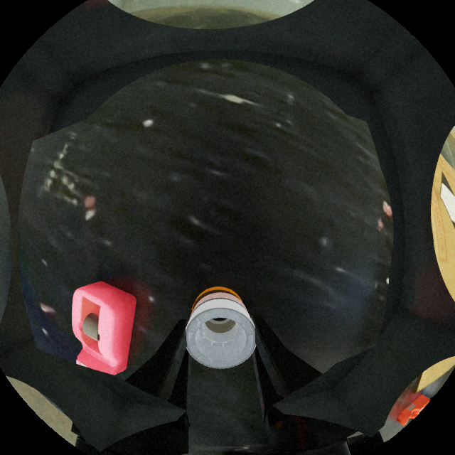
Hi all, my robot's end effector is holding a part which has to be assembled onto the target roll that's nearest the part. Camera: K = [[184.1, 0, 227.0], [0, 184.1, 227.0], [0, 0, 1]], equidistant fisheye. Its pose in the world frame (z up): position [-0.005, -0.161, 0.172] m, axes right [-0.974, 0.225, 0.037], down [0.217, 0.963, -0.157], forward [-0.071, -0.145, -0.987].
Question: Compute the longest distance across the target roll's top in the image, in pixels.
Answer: 63 px
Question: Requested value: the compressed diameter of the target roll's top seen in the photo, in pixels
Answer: 55 px
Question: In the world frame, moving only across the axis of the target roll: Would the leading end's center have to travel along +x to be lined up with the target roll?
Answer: yes
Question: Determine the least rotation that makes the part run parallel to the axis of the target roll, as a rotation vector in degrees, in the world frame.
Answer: [0, 0, 0]
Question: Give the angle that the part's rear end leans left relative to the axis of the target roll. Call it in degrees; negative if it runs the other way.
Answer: 0
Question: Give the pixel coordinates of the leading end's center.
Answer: (220, 328)
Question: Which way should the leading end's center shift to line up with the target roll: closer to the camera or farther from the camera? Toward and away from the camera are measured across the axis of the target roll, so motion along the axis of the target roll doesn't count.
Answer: farther
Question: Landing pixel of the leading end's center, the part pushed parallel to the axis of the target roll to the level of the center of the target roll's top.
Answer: (220, 317)
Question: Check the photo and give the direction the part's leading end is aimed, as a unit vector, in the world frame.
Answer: [0.00, 0.00, -1.00]
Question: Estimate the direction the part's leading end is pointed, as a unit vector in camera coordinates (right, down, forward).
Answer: [-0.04, 0.16, 0.99]
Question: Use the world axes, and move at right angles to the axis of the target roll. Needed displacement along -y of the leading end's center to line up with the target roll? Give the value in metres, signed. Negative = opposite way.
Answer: -0.007
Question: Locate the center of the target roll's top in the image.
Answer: (220, 326)
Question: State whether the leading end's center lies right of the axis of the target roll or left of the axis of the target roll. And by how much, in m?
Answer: 0.000 m
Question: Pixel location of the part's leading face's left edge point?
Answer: (189, 327)
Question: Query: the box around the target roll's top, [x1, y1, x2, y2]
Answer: [189, 297, 251, 352]
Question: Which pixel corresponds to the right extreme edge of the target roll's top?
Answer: (251, 326)
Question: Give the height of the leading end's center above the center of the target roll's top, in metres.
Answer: 0.020 m
